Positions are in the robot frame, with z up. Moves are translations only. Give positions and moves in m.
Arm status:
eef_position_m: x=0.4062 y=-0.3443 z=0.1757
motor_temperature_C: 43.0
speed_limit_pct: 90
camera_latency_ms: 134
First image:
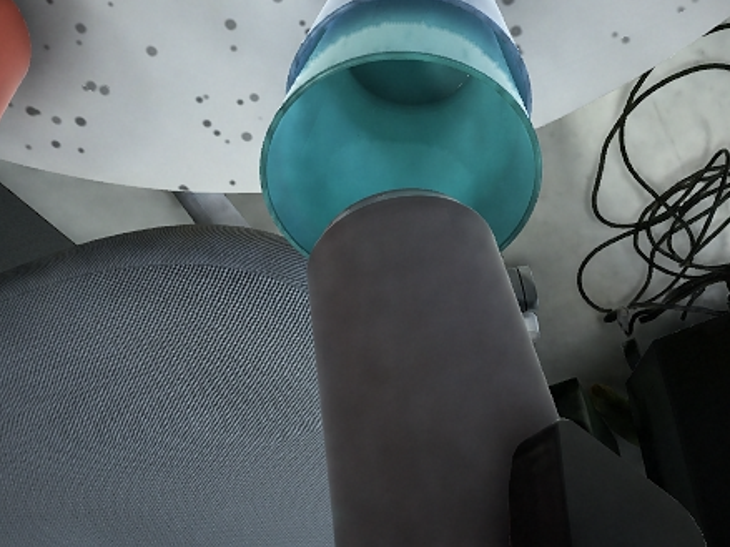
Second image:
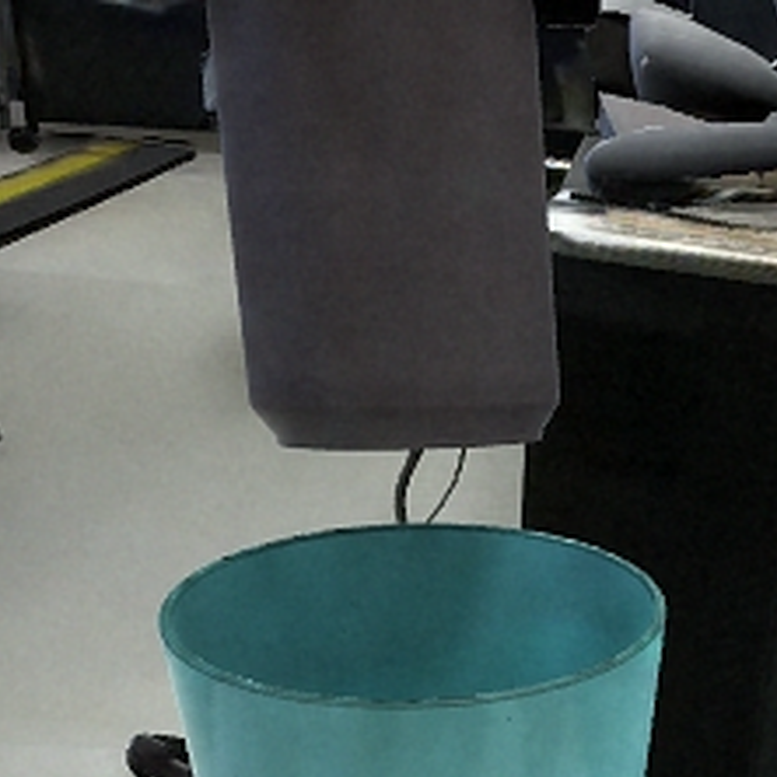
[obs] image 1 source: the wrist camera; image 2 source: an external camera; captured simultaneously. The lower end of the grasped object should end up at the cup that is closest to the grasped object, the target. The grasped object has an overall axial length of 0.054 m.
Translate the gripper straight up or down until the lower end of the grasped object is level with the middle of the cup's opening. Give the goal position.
x=0.4062 y=-0.3443 z=0.1585

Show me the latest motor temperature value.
43.0 C

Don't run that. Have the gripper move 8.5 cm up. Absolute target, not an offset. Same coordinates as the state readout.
x=0.4062 y=-0.3443 z=0.2607
